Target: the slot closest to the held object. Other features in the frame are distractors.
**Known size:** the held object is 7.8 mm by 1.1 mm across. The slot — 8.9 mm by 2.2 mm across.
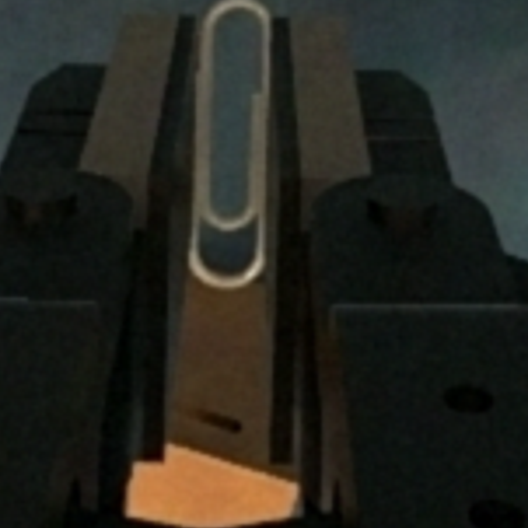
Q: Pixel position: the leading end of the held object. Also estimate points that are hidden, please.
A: [226, 287]
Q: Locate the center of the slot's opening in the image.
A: [199, 414]
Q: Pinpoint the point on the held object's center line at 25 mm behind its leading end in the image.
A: [233, 35]
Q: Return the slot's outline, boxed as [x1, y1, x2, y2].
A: [155, 394, 242, 434]
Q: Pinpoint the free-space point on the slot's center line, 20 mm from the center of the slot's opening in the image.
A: [261, 232]
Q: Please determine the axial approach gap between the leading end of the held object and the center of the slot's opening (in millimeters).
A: 16.1 mm
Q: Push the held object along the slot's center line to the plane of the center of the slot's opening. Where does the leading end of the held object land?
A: [175, 438]
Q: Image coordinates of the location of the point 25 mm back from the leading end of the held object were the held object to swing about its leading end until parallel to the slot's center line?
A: [308, 45]
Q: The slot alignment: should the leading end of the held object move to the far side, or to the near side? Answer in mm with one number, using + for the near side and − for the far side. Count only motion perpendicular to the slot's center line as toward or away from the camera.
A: -5.3
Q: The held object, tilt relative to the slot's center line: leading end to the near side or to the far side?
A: Far side
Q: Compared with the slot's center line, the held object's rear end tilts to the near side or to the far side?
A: Near side
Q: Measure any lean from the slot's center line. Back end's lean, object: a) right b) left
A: b
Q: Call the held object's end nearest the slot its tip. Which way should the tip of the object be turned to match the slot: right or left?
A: Left
